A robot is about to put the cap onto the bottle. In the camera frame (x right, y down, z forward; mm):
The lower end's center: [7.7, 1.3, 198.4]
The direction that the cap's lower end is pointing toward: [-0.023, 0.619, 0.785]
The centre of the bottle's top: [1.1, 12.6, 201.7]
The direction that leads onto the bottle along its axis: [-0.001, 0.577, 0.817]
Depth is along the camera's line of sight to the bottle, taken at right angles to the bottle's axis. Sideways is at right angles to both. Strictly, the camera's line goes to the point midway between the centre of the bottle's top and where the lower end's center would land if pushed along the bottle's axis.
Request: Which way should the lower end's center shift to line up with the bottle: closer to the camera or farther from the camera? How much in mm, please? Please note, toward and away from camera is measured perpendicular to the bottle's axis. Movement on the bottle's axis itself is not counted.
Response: Closer, 7.6 mm
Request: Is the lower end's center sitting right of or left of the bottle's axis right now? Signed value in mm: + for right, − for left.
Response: 6.3
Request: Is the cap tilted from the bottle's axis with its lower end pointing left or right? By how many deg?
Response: Left, 1.1°
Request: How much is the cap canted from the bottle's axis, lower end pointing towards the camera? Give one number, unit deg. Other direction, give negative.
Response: 3.0
